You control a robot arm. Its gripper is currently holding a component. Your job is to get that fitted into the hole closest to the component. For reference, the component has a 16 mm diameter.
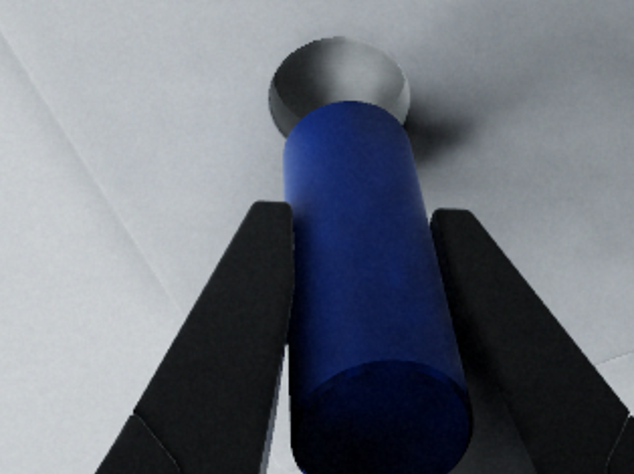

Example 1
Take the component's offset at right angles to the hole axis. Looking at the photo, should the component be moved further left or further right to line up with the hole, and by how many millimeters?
Further left, 1 mm
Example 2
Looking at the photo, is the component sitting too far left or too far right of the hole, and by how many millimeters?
Too far right, 1 mm
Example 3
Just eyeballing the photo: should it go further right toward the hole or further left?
It should go further left.
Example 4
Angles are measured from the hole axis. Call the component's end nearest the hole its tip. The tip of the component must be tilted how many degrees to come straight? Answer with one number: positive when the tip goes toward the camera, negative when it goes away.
+2°
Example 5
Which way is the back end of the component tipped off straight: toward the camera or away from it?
The back end is tipped toward the camera.
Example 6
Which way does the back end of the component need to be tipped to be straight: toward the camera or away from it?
The back end needs to be tipped away from the camera.
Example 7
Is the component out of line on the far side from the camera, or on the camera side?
On the far side from the camera, 7 mm.
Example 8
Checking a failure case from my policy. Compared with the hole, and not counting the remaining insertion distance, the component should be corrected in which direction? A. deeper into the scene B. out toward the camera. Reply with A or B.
B
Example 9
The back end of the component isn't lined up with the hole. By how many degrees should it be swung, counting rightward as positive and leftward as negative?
-3°
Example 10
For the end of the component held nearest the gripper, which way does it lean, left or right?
right
